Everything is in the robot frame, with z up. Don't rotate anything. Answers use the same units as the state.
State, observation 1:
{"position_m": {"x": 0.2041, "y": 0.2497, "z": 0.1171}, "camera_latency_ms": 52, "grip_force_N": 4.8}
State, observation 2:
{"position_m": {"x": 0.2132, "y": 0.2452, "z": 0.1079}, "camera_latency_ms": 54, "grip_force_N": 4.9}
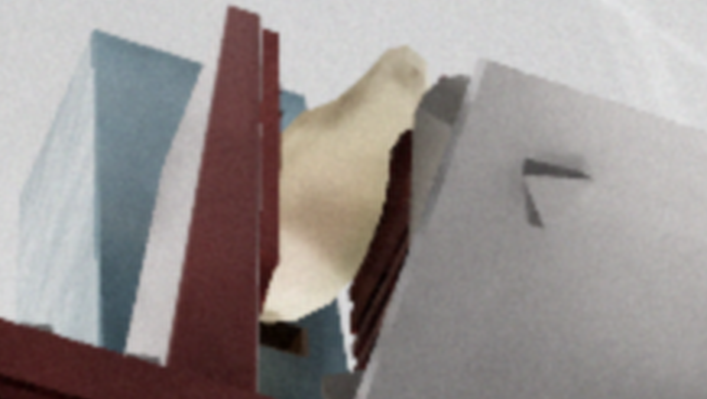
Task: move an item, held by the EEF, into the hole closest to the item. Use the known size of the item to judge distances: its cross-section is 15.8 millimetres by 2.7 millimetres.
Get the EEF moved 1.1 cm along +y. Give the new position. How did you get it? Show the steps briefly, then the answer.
Now at {"x": 0.2132, "y": 0.2452, "z": 0.1079}
Move by {"x": 0.0000, "y": 0.0110, "z": 0.0000}
x: 0.2132 + 0.0000 = 0.2132
y: 0.2452 + 0.0110 = 0.2562
z: 0.1079 + 0.0000 = 0.1079
Answer: {"x": 0.2132, "y": 0.2562, "z": 0.1079}
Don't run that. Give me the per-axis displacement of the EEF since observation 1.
{"x": 0.0091, "y": -0.0045, "z": -0.0092}
